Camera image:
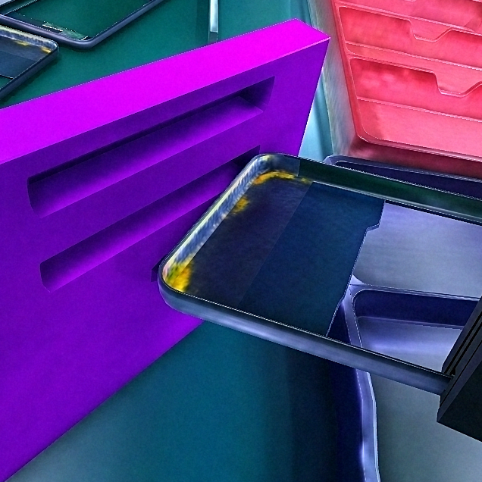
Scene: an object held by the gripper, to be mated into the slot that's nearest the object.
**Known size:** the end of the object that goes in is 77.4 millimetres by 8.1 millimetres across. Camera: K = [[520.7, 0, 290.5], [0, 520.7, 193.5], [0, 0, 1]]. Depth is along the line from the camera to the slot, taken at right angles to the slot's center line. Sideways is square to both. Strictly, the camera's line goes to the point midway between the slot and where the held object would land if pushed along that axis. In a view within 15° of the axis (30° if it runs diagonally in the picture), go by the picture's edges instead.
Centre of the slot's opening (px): (169, 208)
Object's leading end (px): (212, 211)
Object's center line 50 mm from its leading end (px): (375, 254)
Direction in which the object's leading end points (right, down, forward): [-0.95, -0.23, 0.22]
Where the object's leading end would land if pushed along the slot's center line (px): (189, 194)
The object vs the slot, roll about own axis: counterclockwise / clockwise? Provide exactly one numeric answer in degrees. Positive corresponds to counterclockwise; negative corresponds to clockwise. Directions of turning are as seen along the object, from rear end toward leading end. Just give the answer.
-4
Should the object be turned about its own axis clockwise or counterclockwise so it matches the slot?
Counterclockwise
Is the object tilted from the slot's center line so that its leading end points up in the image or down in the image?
Down
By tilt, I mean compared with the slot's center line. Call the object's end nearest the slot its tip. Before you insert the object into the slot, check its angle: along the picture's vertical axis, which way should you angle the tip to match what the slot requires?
Up
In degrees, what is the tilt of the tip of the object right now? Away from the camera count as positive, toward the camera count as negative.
-4°
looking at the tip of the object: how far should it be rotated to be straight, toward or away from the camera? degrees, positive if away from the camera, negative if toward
+4°
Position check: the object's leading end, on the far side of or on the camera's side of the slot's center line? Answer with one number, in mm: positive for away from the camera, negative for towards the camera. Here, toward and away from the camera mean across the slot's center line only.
4
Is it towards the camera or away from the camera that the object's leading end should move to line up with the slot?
Towards
